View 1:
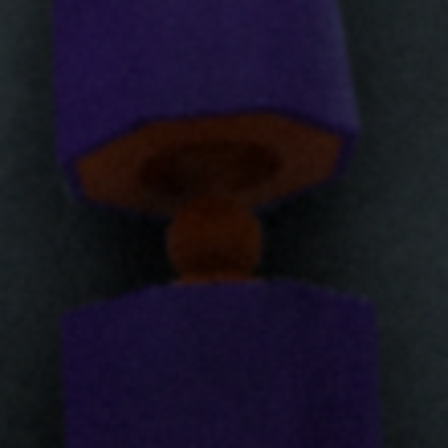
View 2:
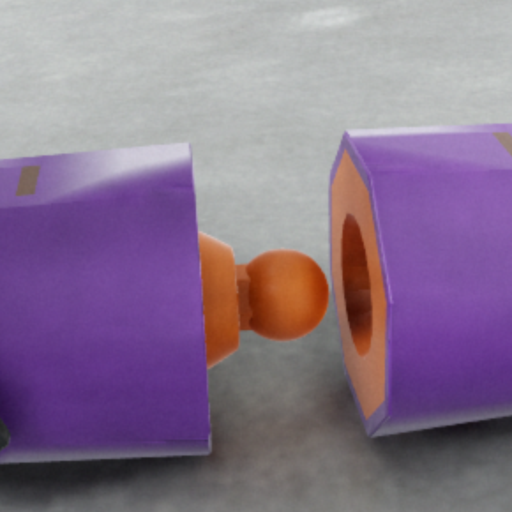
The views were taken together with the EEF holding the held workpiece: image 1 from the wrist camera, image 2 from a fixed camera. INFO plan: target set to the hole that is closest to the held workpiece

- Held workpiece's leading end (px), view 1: (212, 197)
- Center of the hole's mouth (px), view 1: (209, 168)
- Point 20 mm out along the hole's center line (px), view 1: (226, 335)
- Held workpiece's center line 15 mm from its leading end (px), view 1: (217, 322)
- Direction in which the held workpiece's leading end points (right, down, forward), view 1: [-0.04, -0.97, 0.25]
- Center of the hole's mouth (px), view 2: (356, 285)
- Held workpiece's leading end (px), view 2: (328, 291)
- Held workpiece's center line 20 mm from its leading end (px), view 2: (158, 303)
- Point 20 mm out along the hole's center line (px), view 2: (188, 304)
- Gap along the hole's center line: 3 mm
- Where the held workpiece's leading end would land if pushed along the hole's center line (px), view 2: (356, 288)
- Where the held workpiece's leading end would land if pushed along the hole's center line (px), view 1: (209, 169)
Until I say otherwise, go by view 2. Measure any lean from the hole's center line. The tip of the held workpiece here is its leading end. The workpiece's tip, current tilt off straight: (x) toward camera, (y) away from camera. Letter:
x
